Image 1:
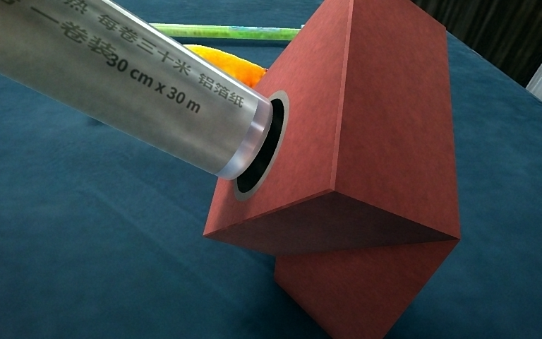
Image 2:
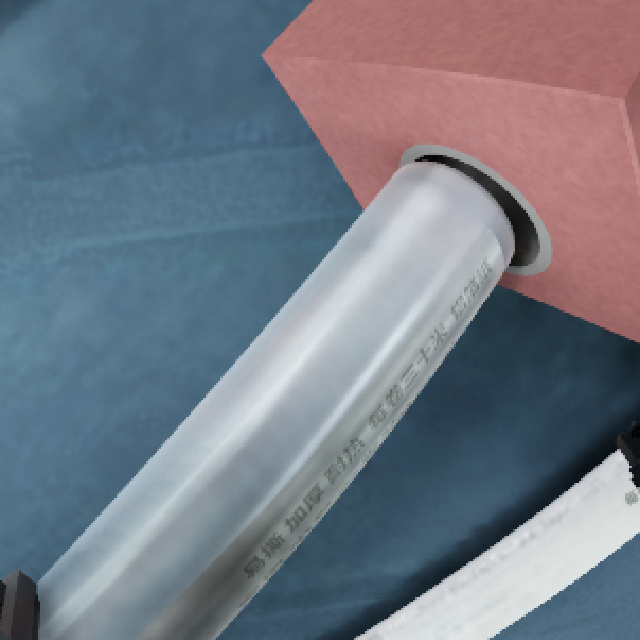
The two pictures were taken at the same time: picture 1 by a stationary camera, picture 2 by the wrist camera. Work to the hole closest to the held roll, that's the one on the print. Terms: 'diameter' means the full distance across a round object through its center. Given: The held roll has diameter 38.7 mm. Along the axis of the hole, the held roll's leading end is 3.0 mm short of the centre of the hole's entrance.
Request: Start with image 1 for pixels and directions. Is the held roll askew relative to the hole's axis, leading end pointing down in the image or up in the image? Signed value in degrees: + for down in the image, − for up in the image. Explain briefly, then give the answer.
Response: Leading end at (249, 141)
50 mm back along its center line: (133, 77)
If it were straight, that would be at (127, 92)
The difference has a component of 15.2 px up in the image
At about 2.74 px/mm, that's 15.2 / 2.74 = 5.5 mm
Its back end leans asin(5.5 / 50) = 6° that way, so its leading end points down in the image
Answer: 6
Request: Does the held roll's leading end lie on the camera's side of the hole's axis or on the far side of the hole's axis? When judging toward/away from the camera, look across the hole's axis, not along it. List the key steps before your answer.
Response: Image 1: leading end at (249, 141), hole at (258, 145)
Image 2: leading end at (455, 213), hole at (473, 212)
Let g be the gap along the axis, d the offset away from image 1's camera, and s the offset downward in image 1
s ≈ -0.1 mm
In image 1 it looks 4.0 mm out along the axis: 0.95 g + 0.3 d = 4.0
In image 2 it looks -3.8 mm across the axis (right is positive): -0.98 d + 0.19 s = -3.8
Solving: g = 3.0 mm, d = 3.9 mm
Answer: Far side
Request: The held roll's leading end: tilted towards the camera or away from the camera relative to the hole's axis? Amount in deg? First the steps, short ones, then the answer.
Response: If it were straight, the held roll would be seen about 74° from end-on
It's seen about 73° from end-on
Its back end leans 74 - 73 = 1° towards the camera, so its leading end points away from the camera
Answer: 1° away
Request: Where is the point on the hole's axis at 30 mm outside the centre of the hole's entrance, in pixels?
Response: (188, 117)
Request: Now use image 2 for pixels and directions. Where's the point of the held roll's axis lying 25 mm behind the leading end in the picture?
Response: (406, 279)
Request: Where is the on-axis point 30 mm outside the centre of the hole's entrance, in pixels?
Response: (411, 297)
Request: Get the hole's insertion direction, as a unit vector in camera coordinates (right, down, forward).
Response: [0.66, -0.75, 0.06]
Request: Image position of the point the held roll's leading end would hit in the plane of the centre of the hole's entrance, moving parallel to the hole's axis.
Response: (461, 205)
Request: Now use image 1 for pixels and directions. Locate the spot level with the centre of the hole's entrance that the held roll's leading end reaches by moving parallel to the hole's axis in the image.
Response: (255, 143)
